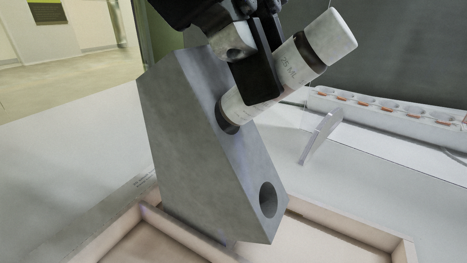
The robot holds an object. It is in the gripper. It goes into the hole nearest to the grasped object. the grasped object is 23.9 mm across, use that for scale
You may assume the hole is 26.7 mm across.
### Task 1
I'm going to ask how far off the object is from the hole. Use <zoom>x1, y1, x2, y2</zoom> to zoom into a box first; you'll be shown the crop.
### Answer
<zoom>180, 0, 420, 240</zoom>
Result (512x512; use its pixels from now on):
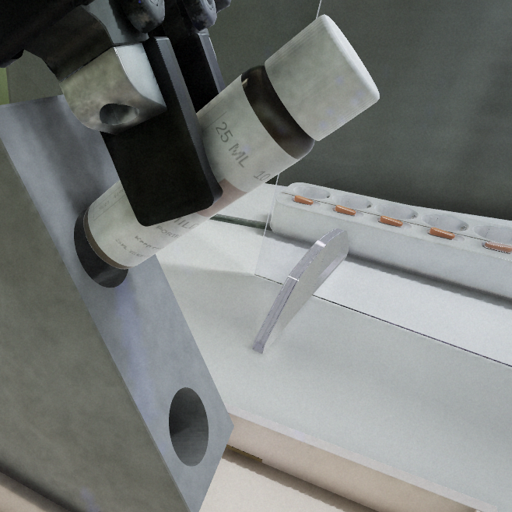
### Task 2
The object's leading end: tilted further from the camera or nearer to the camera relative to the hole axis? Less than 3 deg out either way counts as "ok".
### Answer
ok
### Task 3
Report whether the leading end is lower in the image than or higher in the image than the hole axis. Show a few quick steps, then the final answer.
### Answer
Leading end at (110, 237), hole at (103, 247)
Gap along the axis ≈ 3.7 mm
Pushed straight in, it lands at (101, 241)
Its miss has a component of 6.3 px toward the top of the picture
Scale that way ≈ 3.12 px/mm
Offset = 6.3 / 3.12 = 2.0 mm
Final answer: higher
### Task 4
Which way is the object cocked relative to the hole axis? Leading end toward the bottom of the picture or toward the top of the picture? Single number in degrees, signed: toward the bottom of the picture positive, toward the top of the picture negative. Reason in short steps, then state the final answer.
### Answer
Leading end at (110, 237)
50 mm back along its center line: (240, 139)
If it were straight, that would be at (262, 180)
The difference has a component of 45.4 px toward the top of the picture
At about 4.1 px/mm, that's 45.4 / 4.1 = 11.1 mm
Its tail end leans asin(11.1 / 50) = 13° that way, so its leading end points toward the bottom of the picture
Final answer: 13
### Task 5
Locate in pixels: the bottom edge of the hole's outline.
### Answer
(117, 286)
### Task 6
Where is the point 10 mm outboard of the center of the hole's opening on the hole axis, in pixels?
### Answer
(127, 238)
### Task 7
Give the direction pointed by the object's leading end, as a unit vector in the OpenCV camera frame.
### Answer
[-0.64, 0.42, 0.64]
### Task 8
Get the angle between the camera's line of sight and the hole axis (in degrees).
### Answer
53 deg
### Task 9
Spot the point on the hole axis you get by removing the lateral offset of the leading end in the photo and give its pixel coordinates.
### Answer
(112, 244)
